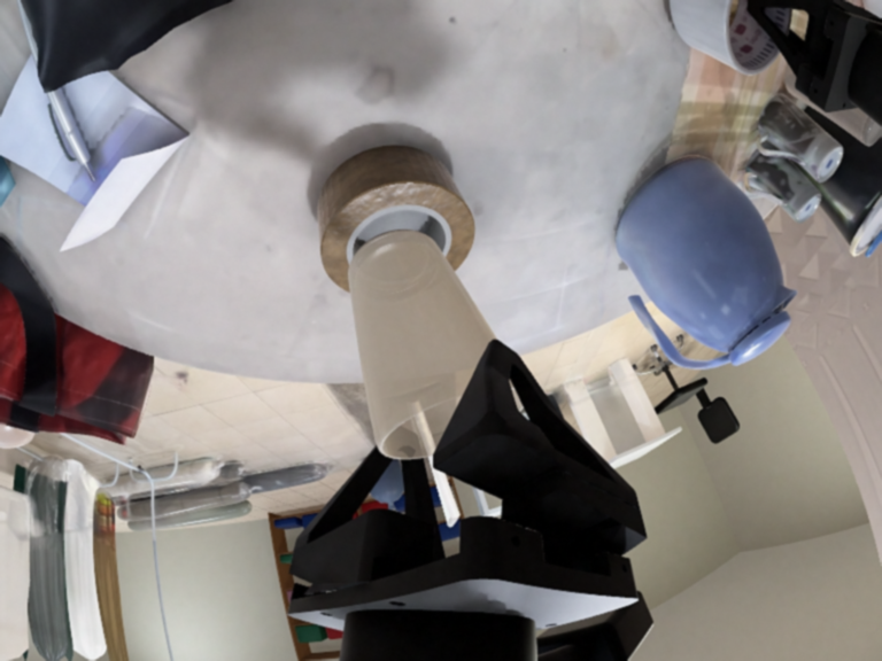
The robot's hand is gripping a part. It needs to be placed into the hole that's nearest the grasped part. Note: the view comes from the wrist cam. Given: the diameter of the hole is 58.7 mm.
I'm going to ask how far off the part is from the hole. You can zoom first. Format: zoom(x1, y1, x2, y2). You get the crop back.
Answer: zoom(210, 140, 540, 470)
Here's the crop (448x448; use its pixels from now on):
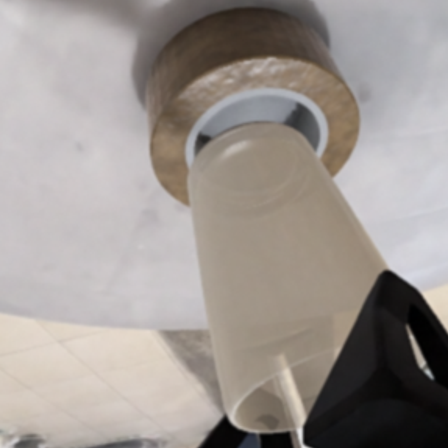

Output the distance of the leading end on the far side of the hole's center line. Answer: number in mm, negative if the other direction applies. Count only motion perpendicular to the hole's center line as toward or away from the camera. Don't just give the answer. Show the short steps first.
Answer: Leading end at (249, 168), hole at (258, 146)
Gap along the axis ≈ 20.7 mm
Pushed straight in, it lands at (240, 136)
Its miss has a component of 14.6 px nearer to the camera
Scale that way ≈ 1.61 px/mm
Offset = 14.6 / 1.61 = 9.1 mm
Answer: -9.1

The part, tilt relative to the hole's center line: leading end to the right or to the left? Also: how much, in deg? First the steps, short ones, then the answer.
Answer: Leading end at (249, 168)
50 mm back along its center line: (284, 263)
If it were straight, that would be at (276, 265)
The difference has a component of 8.6 px to the right
At about 2.79 px/mm, that's 8.6 / 2.79 = 3.1 mm
Its back end leans asin(3.1 / 50) = 4° that way, so its leading end points to the left
Answer: left, 4°

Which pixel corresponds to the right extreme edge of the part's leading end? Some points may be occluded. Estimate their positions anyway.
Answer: (308, 149)

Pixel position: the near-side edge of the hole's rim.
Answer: (245, 98)

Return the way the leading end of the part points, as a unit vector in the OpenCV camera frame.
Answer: [-0.33, -0.78, 0.53]

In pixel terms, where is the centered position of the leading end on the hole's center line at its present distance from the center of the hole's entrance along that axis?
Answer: (267, 178)
